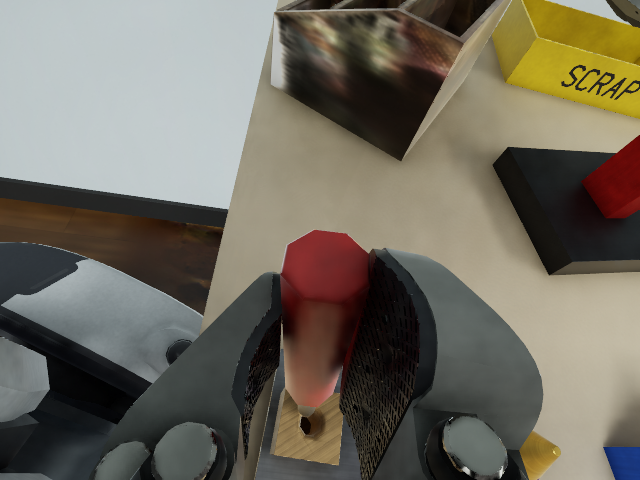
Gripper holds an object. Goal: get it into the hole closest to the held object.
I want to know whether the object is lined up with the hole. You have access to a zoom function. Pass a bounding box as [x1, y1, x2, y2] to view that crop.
[260, 350, 360, 450]
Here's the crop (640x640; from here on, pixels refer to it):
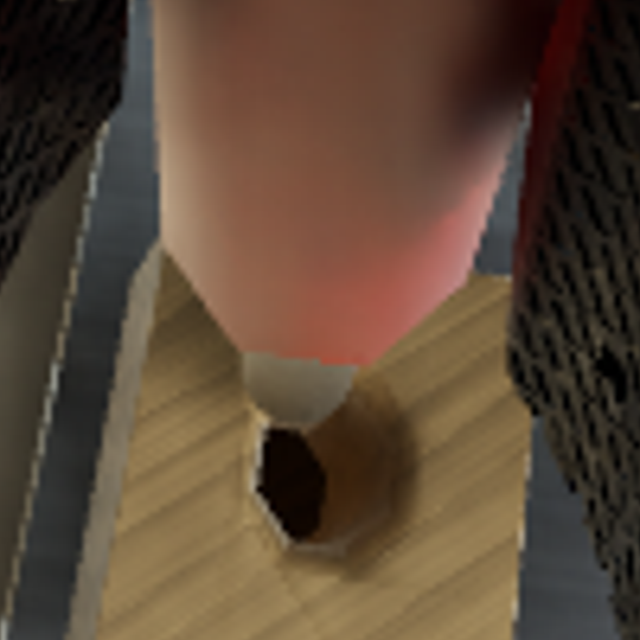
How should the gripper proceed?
Swing the object's back end 7° to the right and 7° toward the bottom of the picture, pivoting on its leading end. Move the object 2.9 mm to the right and 6.6 mm toward the bottom of the picture. Then push it straight in.
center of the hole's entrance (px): [330, 466]
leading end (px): [297, 364]
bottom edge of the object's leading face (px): [296, 427]
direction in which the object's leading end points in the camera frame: [-0.07, 0.63, 0.77]
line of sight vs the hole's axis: 10°
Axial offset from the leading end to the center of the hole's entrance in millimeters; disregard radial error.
Unclear when looking along the axis: roughly 0 to 16 mm. A side view would help.
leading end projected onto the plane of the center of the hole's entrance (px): [293, 367]
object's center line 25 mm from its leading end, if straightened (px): [354, 325]
